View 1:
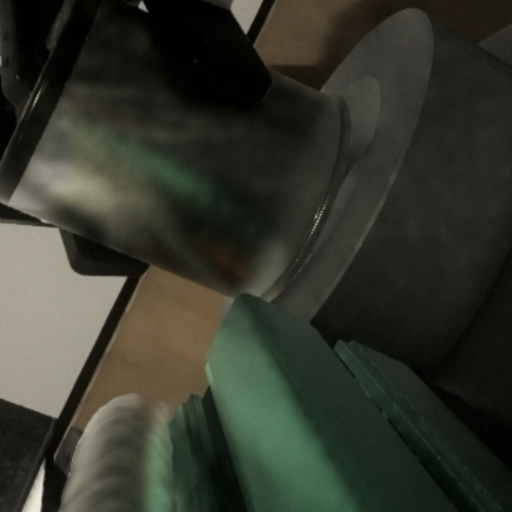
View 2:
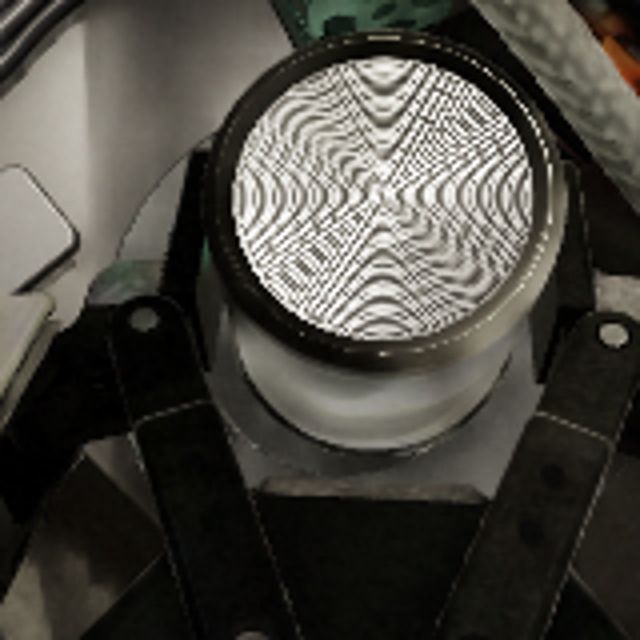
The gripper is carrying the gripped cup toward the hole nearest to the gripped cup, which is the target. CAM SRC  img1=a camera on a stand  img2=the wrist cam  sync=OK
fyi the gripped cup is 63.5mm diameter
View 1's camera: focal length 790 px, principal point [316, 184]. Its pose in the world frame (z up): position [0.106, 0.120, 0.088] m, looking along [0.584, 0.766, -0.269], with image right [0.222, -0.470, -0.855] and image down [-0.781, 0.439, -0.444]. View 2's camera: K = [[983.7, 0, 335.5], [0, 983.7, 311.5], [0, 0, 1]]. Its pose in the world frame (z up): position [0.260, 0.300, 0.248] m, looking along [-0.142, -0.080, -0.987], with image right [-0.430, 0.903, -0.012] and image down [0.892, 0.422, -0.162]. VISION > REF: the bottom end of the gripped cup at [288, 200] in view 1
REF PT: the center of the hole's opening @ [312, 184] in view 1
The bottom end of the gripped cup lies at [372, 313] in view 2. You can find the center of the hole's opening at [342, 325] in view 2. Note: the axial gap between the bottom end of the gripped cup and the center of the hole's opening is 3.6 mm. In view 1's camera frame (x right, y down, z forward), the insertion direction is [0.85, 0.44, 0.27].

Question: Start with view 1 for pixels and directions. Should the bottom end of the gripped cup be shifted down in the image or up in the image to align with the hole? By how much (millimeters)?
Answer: up, 6.8 mm
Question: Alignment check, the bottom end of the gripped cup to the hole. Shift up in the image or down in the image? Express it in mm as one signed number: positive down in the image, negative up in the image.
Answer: -6.8
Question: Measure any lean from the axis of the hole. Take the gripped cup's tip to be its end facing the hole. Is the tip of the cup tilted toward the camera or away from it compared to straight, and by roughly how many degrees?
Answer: Away from the camera, 5°
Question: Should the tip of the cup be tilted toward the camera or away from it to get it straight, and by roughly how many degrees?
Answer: Toward the camera, 5°
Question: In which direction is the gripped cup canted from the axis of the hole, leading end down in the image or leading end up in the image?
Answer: up
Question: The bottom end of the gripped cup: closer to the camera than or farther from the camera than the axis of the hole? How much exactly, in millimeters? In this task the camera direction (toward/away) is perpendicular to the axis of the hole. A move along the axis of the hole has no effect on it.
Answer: farther, 1.3 mm
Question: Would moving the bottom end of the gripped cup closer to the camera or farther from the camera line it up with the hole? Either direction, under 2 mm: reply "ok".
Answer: ok
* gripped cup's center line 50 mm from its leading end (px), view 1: [115, 123]
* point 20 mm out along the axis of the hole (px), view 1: [247, 150]
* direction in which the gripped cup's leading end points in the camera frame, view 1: [0.85, 0.39, 0.36]
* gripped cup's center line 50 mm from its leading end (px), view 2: [378, 235]
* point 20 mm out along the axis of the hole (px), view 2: [342, 310]
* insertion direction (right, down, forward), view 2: [0.01, 0.16, 0.99]
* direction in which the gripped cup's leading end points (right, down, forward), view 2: [0.02, 0.27, 0.96]
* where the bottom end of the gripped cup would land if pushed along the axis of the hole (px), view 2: [372, 316]
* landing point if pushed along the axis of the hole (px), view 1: [299, 205]
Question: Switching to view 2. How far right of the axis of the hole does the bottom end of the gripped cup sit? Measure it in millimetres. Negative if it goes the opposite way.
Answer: 6.6
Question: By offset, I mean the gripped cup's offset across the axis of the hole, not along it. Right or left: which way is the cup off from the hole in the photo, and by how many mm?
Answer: Right, 6.6 mm
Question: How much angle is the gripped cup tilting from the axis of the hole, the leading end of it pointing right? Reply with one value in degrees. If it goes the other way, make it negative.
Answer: 0
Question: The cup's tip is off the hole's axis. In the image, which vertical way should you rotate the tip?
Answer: Up
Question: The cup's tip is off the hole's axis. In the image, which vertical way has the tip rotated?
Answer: Down
